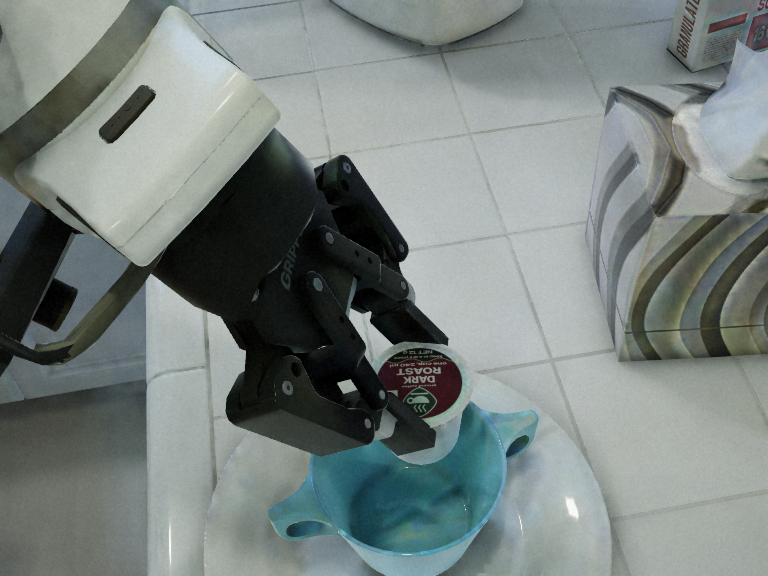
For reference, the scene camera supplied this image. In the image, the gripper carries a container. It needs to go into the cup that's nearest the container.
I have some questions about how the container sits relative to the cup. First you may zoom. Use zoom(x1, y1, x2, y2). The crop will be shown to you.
zoom(230, 176, 630, 576)
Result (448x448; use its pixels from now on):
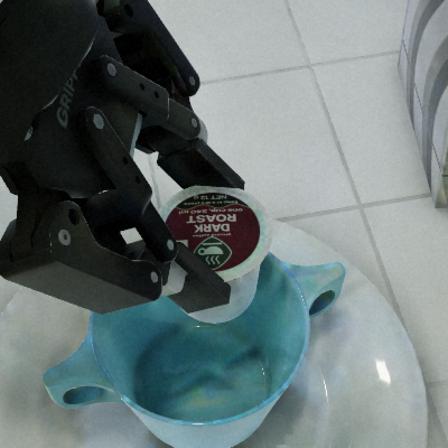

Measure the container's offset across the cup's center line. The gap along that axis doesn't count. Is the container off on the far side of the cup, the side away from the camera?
Yes

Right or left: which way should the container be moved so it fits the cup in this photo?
left

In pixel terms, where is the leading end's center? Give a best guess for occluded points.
(214, 290)

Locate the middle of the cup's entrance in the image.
(198, 320)

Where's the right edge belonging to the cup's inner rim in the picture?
(305, 316)

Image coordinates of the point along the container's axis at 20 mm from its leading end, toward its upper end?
(213, 265)

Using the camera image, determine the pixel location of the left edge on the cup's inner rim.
(92, 325)

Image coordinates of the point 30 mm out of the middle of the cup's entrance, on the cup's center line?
(196, 284)

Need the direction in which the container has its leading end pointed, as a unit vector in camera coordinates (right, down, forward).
[0.06, 0.66, 0.75]

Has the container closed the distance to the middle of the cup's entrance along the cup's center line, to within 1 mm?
Yes

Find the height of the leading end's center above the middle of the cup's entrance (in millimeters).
1

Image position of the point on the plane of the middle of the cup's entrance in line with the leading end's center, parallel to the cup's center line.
(214, 291)

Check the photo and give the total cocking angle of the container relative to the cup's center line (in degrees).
1
